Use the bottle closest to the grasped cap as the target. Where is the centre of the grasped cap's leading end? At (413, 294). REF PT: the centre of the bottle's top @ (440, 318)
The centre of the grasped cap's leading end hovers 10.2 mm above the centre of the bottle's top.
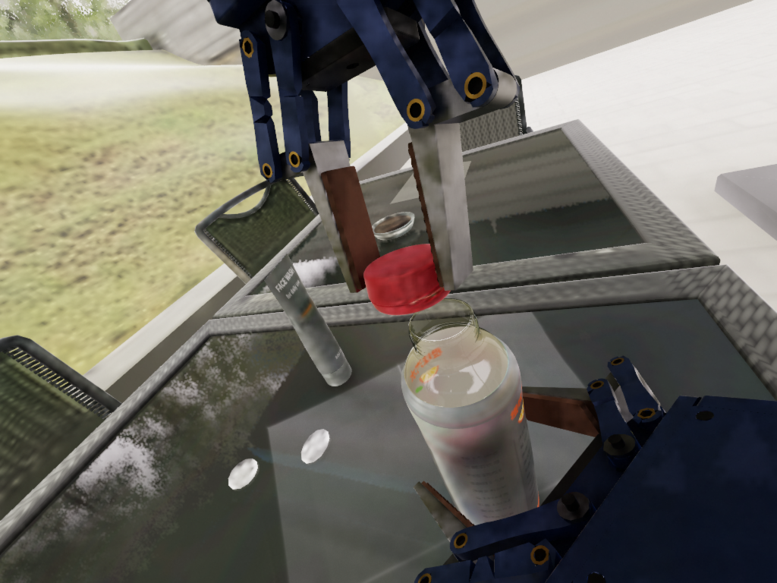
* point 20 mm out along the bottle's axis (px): (428, 282)
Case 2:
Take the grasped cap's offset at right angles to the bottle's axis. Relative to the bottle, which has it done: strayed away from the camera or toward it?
away
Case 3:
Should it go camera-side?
Yes.
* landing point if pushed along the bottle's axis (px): (419, 311)
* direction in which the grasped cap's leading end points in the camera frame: [0.30, 0.87, 0.39]
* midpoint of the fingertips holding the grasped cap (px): (408, 280)
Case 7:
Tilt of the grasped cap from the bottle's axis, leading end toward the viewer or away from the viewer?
toward
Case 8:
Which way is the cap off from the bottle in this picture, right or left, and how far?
Left, 8.0 mm
